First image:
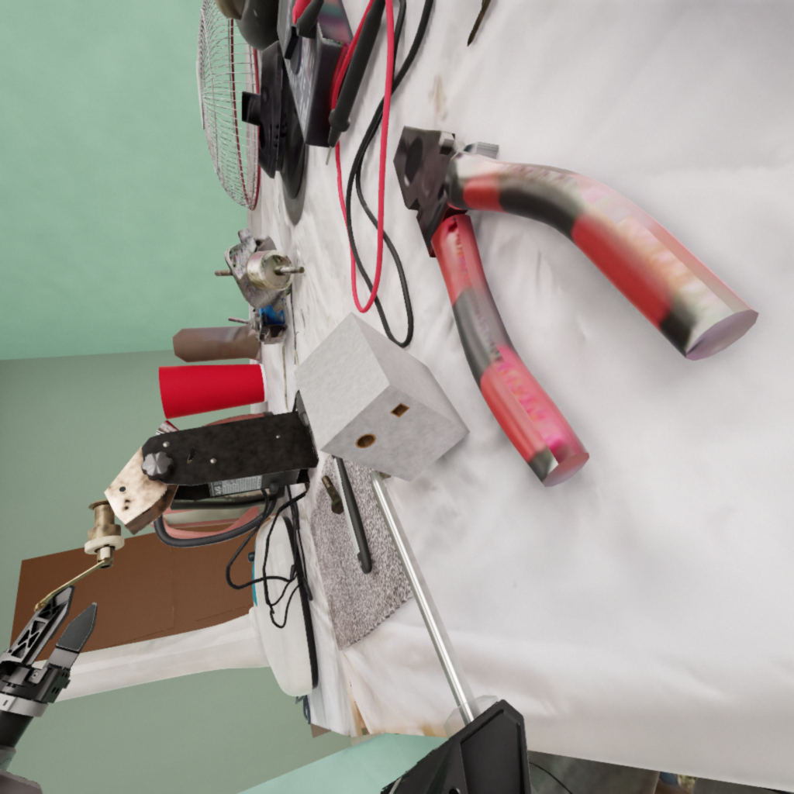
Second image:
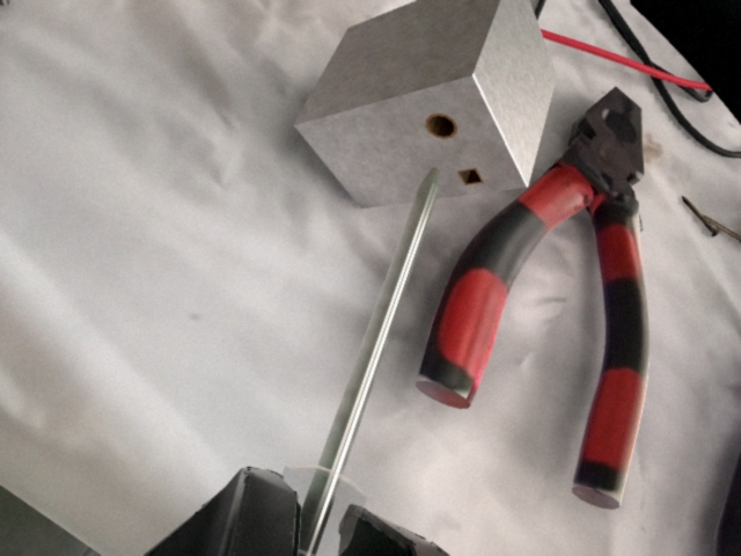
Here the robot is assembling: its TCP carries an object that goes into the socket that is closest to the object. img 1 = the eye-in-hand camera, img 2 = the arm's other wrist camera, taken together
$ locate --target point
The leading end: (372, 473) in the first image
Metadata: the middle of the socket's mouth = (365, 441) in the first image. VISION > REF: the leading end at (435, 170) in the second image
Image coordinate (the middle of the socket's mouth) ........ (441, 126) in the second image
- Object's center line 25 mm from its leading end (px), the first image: (396, 531)
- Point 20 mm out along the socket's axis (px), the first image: (382, 480)
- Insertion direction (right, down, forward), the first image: [-0.36, -0.67, 0.64]
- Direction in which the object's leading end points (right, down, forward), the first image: [-0.36, -0.66, 0.66]
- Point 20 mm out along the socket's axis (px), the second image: (419, 182)
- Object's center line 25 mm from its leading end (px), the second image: (406, 252)
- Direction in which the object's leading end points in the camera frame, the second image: [0.31, -0.83, 0.46]
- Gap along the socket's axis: 17.3 mm
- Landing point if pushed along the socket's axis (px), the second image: (453, 122)
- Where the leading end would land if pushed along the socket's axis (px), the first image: (358, 439)
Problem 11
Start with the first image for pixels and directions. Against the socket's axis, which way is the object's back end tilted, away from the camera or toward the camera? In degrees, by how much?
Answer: Toward, 1 deg
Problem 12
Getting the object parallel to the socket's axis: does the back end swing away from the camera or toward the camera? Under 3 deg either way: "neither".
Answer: neither
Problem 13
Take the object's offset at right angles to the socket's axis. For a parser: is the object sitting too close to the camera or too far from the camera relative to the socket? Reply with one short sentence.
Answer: It is too close to the camera.
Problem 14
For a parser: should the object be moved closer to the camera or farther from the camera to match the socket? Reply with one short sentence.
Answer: It should be moved farther from the camera.
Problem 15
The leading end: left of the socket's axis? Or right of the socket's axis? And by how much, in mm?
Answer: Left, 2.3 mm
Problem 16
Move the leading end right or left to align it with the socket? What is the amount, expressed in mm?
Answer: Right, 2.3 mm
